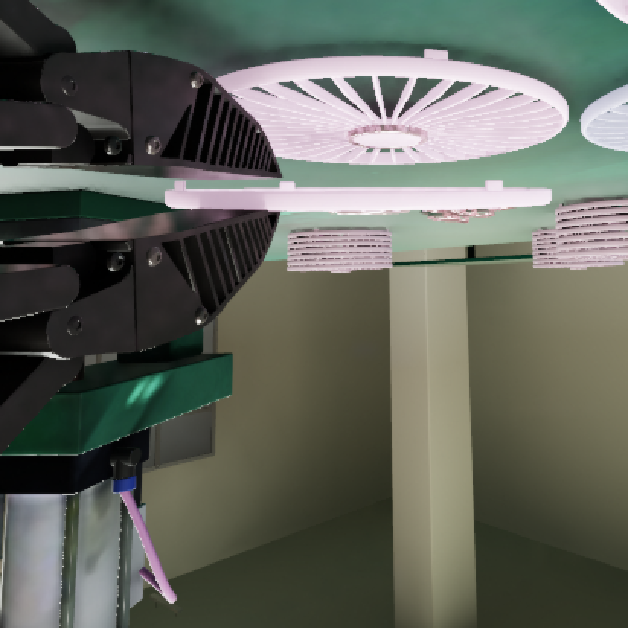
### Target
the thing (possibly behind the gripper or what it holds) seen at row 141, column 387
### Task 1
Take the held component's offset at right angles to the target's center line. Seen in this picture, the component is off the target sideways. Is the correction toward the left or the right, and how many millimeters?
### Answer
Toward the right, 7.1 mm
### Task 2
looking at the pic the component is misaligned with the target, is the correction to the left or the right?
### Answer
to the right
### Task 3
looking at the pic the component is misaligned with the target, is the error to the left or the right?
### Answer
to the left
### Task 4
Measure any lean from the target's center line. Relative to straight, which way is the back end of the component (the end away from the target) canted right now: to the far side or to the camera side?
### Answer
Far side
